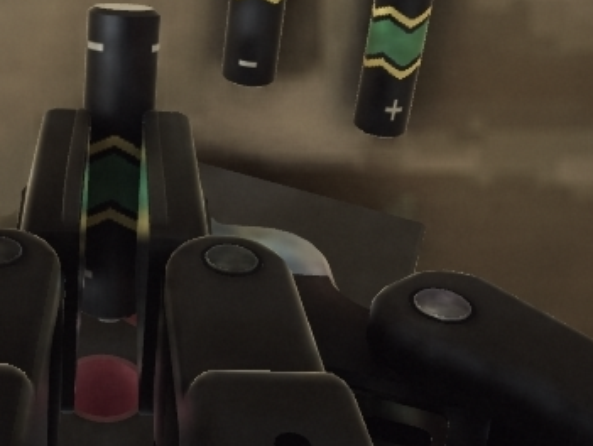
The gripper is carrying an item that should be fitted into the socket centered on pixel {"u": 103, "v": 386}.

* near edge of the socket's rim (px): [101, 416]
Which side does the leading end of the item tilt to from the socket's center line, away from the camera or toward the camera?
toward
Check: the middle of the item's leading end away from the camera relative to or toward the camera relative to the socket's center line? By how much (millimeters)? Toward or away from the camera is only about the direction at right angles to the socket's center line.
away, 7.2 mm
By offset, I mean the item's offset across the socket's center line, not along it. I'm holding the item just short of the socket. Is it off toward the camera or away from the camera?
It's off away from the camera.
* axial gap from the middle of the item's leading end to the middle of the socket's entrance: 5.9 mm
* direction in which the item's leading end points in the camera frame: [-0.05, 0.99, 0.15]
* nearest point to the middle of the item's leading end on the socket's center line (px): [106, 353]
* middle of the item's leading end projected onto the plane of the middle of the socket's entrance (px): [105, 349]
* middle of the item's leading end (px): [108, 317]
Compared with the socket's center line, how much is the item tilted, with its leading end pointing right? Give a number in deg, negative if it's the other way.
+1.5
